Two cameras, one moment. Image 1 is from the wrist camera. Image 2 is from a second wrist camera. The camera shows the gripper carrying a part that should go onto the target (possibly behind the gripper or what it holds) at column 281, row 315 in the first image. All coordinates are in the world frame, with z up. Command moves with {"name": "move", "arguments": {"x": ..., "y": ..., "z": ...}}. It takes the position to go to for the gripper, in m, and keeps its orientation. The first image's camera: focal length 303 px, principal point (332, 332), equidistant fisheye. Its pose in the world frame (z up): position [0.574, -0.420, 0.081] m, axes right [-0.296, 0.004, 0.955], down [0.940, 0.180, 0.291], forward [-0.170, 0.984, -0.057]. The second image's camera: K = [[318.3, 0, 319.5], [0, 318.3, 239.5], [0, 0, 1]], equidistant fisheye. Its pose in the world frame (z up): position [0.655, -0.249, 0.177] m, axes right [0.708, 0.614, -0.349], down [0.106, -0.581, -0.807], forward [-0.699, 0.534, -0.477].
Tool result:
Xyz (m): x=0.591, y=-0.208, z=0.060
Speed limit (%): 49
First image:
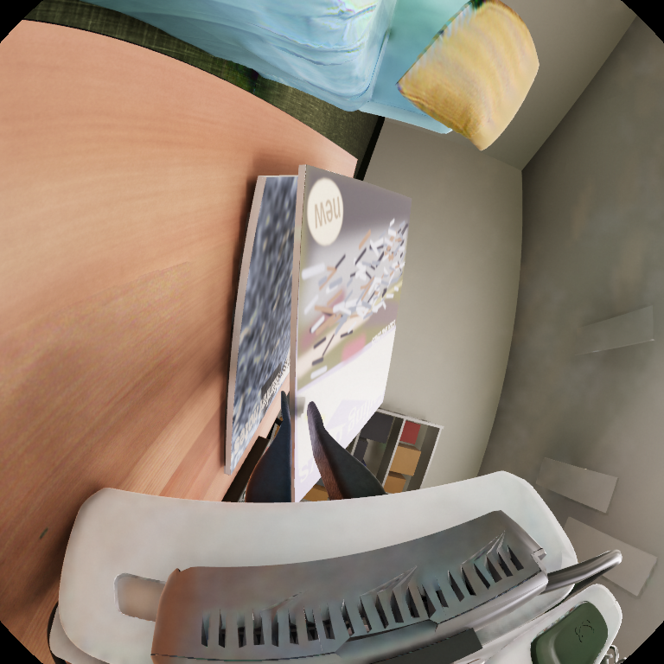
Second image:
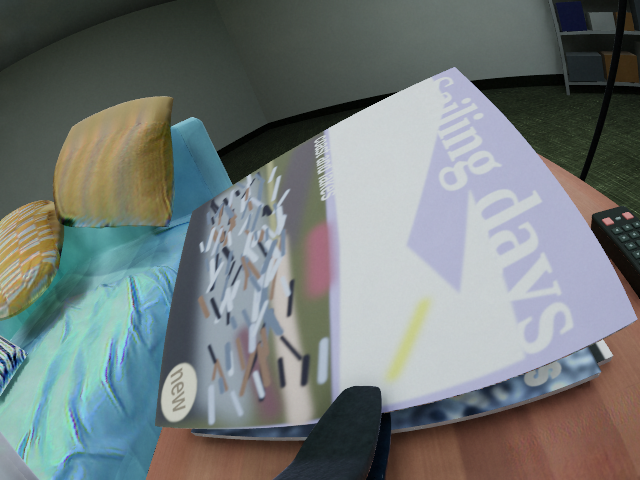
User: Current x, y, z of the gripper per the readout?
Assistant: x=0.591, y=-0.208, z=0.060
